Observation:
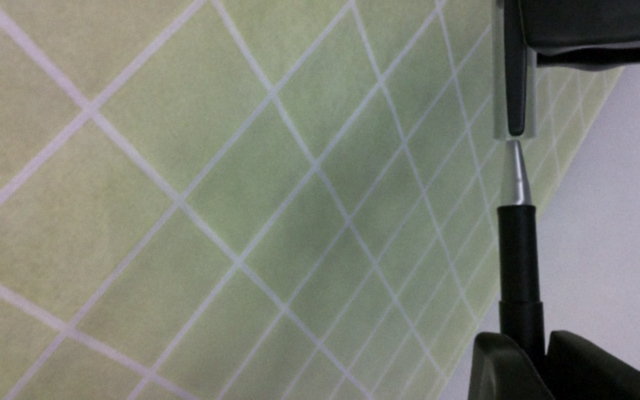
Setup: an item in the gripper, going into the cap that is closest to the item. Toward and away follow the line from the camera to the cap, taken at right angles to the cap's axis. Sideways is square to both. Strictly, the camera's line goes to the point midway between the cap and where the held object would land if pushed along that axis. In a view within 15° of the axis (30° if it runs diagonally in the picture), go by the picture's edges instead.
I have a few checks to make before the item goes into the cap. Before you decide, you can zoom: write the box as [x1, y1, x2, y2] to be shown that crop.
[420, 130, 580, 290]
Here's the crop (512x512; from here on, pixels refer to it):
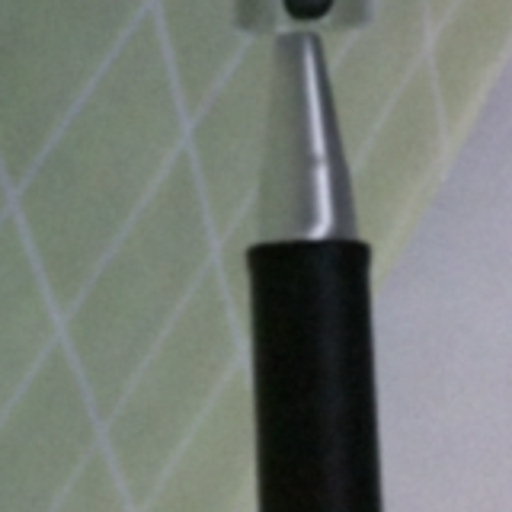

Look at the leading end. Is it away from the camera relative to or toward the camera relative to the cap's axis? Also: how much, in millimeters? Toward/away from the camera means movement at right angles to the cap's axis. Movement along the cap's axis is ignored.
Unclear from this view: somewhere between 12.0 mm toward and 2.0 mm away. A closer look or another angle would help.

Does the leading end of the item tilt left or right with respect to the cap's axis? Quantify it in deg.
Left, 2.0°

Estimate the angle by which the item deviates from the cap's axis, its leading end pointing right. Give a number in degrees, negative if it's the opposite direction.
-2.0

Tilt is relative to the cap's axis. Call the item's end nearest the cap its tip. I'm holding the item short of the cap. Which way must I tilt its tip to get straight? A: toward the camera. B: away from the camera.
A

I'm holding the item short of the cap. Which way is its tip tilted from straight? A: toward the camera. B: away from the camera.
B

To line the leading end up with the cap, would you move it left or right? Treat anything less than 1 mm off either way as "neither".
neither

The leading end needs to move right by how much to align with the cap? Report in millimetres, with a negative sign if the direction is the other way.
0.3
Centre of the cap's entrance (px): (301, 28)
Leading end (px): (297, 35)
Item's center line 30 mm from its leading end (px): (316, 451)
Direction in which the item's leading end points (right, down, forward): [0.00, -0.99, 0.12]

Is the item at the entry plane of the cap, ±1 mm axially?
Yes
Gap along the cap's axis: 0.5 mm
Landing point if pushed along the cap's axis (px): (296, 29)
